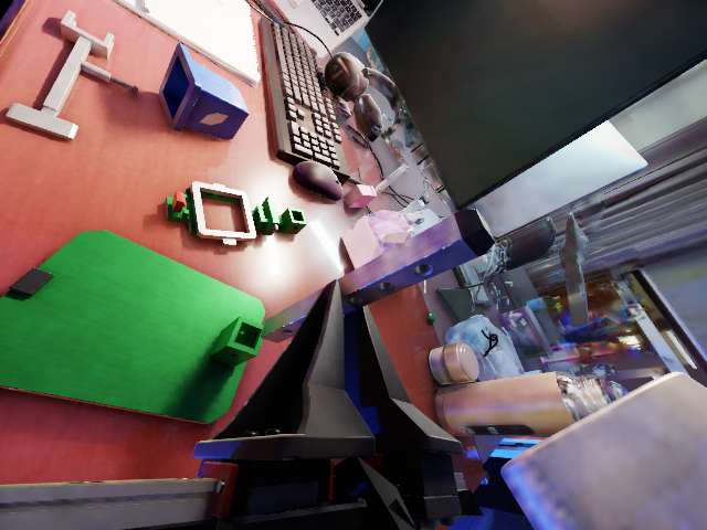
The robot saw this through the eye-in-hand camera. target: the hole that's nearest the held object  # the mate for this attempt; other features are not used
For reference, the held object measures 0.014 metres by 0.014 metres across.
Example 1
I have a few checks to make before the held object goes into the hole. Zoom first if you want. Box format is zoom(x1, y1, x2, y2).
zoom(200, 280, 320, 400)
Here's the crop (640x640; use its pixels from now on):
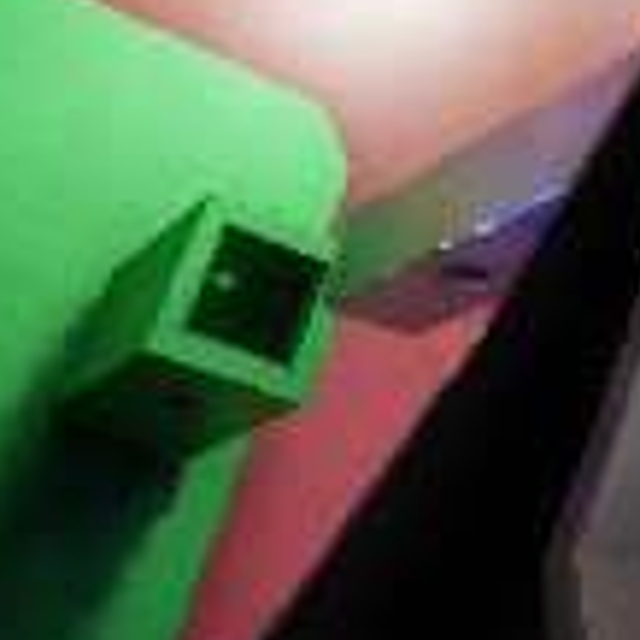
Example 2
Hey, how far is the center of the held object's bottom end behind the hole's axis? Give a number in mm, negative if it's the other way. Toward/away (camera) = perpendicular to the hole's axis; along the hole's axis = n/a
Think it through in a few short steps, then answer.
Leading end at (371, 278), hole at (257, 297)
Gap along the axis ≈ 18.3 mm
Pushed straight in, it lands at (316, 310)
Its miss has a component of 45.1 px away from the viewer
Scale that way ≈ 6.94 px/mm
Offset = 45.1 / 6.94 = 6.5 mm
Answer: 6.5
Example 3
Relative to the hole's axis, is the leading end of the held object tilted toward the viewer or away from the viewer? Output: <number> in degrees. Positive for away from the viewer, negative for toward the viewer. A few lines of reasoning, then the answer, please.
If it were straight, the held object would be seen about 28° from end-on
It's seen about 32° from end-on
Its back end leans 32 - 28 = 4° away from the viewer, so its leading end points toward the viewer
Answer: -4
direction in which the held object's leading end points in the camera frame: [-0.71, 0.41, 0.57]
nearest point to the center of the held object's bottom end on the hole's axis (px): (309, 263)
